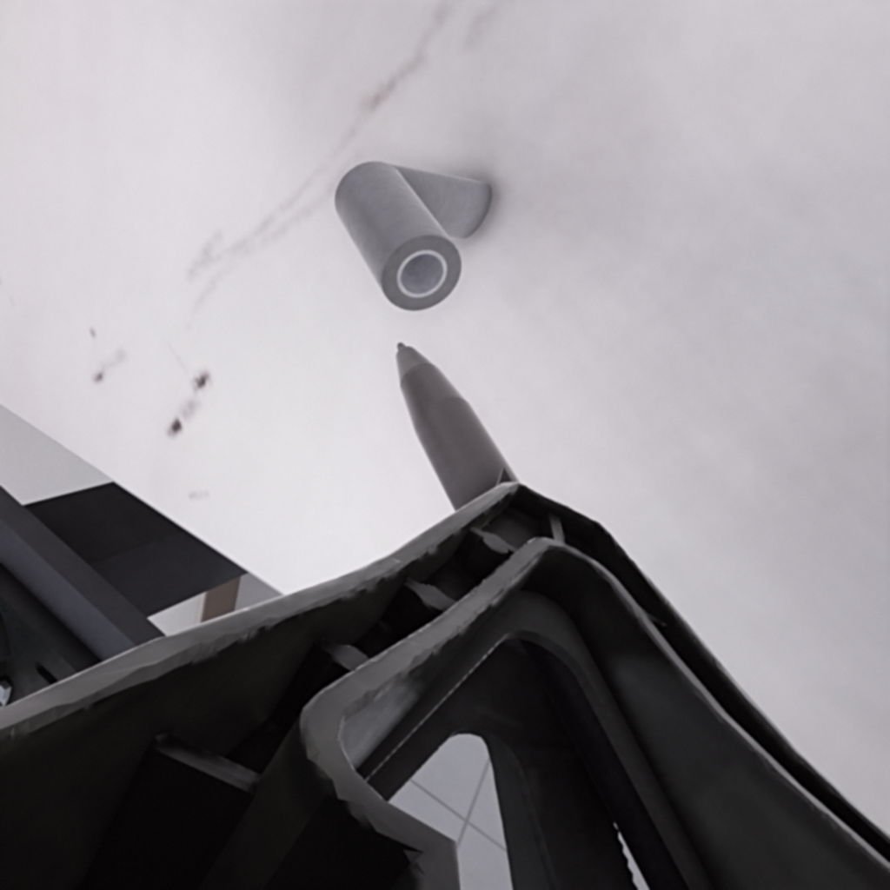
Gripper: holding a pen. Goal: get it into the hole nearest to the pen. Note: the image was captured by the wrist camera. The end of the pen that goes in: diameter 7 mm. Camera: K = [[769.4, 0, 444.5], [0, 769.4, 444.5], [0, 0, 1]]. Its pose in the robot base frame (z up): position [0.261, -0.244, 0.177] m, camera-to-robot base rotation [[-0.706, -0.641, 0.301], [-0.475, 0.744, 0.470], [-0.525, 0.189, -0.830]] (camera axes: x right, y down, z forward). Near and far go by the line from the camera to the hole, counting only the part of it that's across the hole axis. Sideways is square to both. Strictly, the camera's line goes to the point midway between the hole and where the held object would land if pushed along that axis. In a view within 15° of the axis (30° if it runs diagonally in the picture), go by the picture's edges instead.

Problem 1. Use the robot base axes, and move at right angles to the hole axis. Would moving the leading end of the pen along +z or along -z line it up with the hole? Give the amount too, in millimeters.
6 mm -z
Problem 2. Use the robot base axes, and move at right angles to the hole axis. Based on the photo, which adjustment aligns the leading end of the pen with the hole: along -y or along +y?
-y
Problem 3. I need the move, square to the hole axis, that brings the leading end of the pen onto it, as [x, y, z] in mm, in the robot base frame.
[-3.6, -6.7, -6.4]
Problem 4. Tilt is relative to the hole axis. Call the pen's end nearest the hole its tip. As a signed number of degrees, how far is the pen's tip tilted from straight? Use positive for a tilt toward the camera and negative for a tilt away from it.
-3°
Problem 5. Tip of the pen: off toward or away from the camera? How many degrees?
Away, 3°
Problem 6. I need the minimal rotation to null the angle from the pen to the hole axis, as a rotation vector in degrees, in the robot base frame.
[-1, -3, -2]
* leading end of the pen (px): (399, 344)
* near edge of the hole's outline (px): (412, 257)
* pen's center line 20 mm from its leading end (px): (440, 414)
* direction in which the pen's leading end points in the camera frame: [-0.34, -0.61, 0.71]
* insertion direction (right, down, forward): [-0.36, -0.65, 0.67]
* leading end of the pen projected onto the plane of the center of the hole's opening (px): (371, 294)
